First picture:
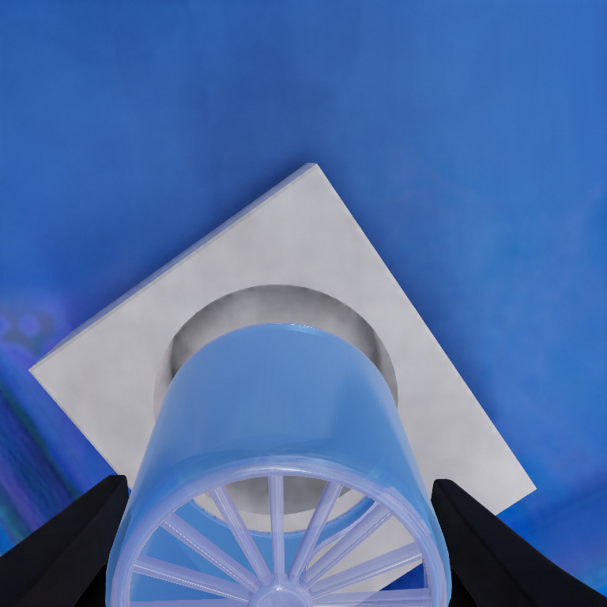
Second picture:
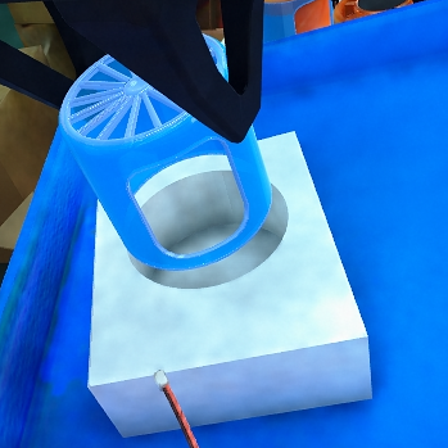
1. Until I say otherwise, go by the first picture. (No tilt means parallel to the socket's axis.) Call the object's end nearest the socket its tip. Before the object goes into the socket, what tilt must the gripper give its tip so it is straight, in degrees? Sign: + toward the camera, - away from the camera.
-4.6°
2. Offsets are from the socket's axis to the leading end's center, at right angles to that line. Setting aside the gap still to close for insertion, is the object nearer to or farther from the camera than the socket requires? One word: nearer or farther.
farther
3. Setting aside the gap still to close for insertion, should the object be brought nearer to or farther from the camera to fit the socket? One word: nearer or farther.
nearer
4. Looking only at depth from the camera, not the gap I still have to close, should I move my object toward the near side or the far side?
Toward the near side.
